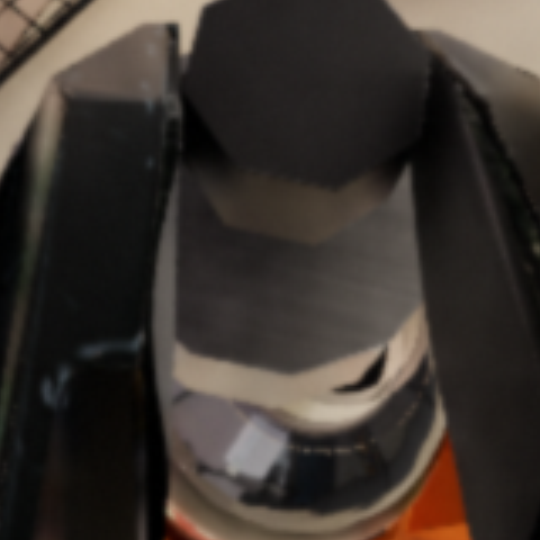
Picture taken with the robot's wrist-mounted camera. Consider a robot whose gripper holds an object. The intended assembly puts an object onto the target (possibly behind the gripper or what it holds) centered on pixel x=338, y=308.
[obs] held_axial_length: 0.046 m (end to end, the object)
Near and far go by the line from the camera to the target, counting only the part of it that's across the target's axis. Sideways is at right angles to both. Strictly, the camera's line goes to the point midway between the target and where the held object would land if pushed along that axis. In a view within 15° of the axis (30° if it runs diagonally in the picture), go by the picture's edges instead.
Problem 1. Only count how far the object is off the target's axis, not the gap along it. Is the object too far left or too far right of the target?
left
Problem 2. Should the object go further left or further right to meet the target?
right
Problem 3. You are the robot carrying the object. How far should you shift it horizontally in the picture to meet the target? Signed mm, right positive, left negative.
+12.1 mm
